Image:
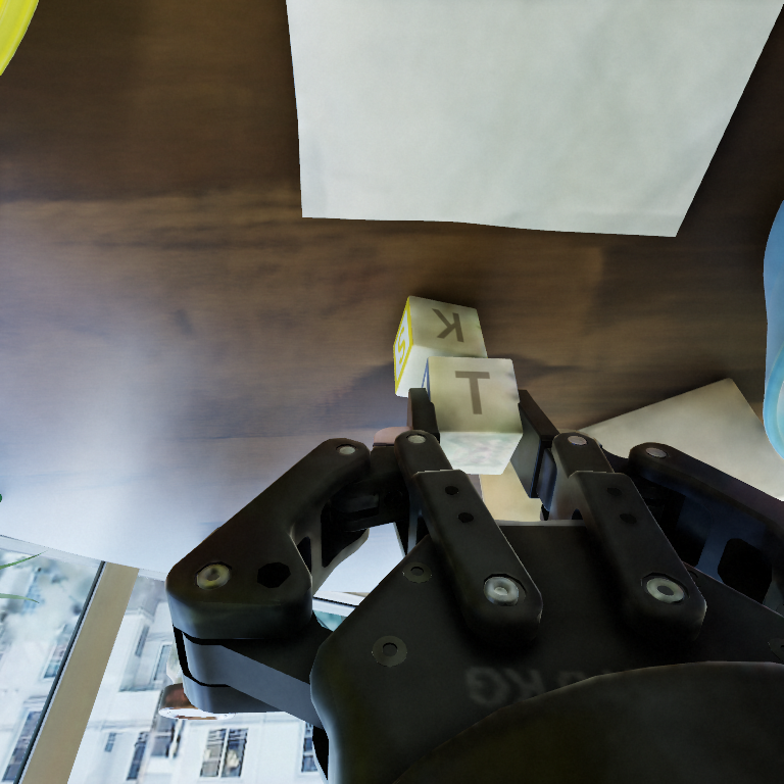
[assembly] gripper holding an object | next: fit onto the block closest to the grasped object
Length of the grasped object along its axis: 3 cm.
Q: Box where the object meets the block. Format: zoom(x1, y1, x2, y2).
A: zoom(360, 300, 620, 560)
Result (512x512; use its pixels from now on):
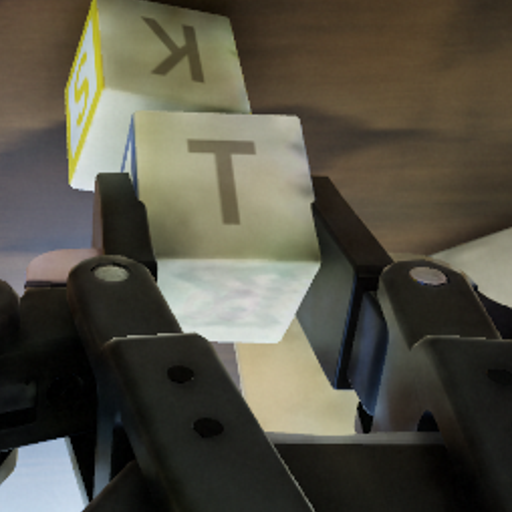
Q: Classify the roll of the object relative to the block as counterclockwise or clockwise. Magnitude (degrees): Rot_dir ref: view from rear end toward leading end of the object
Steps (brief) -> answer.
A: Across its leading end, its midline runs from (121, 158) to (278, 164)
Matched to the block, that would run from (124, 151) to (275, 171)
So it's rolled about 9° counterclockwise
Answer: counterclockwise, 9°
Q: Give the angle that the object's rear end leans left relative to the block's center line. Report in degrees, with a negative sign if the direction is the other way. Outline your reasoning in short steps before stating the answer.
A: Leading end at (200, 161)
30 mm back along its center line: (216, 302)
If it were straight, that would be at (219, 291)
The difference has a component of 3.8 px left
At about 5.99 px/mm, that's 3.8 / 5.99 = 0.6 mm
Its rear end leans asin(0.6 / 30) = 1° that way, so its leading end points right
Answer: +1
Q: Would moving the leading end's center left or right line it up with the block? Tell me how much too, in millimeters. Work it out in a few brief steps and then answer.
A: Leading end at (200, 161), block at (157, 153)
Gap along the axis ≈ 5.2 mm
Pushed straight on, it lands at (197, 141)
Its miss has a component of 41.8 px right
Scale that way ≈ 5.21 px/mm
Offset = 41.8 / 5.21 = 8.0 mm
Answer: left, 8.0 mm
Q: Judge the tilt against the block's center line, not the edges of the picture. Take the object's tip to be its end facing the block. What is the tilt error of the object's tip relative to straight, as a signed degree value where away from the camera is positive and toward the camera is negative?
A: -6°
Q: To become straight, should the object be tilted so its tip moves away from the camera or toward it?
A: It should be tilted so its tip moves away from the camera.
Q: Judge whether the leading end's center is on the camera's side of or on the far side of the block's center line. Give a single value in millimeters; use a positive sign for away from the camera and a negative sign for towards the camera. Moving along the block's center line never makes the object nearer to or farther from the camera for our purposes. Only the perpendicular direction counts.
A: -2.0
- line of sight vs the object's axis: 54°
